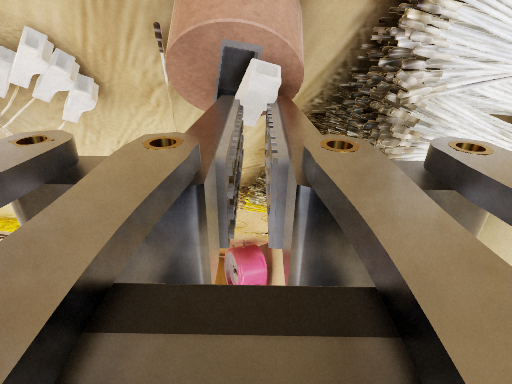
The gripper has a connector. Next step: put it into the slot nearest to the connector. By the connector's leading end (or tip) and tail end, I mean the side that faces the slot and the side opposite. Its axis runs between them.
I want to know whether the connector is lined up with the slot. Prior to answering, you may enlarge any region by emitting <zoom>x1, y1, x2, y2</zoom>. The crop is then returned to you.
<zoom>210, 0, 350, 140</zoom>
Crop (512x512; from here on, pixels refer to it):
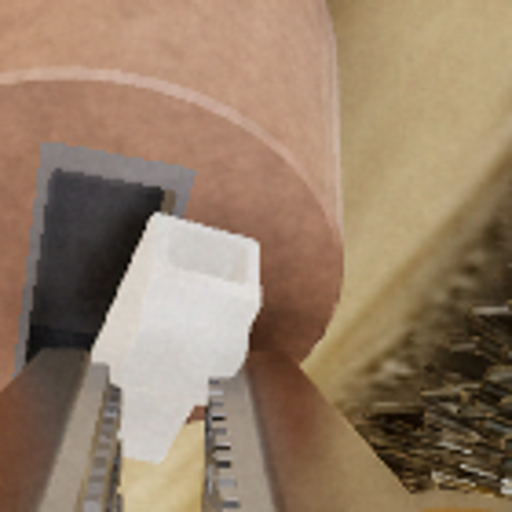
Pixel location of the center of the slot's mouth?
(91, 292)
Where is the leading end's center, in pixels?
(157, 323)
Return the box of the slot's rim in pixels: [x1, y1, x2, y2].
[22, 167, 178, 388]
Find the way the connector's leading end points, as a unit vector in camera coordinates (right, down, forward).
[0.02, -0.93, 0.35]
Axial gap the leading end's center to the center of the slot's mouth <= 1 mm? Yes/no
Yes
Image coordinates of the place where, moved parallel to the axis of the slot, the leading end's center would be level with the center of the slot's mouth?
(158, 318)
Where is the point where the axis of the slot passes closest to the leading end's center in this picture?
(91, 297)
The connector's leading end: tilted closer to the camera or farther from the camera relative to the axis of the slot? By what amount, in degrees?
1 degree farther
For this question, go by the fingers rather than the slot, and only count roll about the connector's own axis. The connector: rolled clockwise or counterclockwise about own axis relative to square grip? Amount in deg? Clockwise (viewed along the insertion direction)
19 degrees clockwise
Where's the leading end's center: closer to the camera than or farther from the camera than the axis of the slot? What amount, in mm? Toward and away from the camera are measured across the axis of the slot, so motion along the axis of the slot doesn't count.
2.9 mm farther
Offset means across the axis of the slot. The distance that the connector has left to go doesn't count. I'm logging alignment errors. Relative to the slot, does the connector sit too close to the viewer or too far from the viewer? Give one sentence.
It sits too far from the viewer.
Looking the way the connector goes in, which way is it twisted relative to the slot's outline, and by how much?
Clockwise, 7°
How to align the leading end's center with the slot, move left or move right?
Left
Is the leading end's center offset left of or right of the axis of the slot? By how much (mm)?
6.4 mm right
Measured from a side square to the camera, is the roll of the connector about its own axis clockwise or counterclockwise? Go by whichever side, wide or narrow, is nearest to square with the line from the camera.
Clockwise
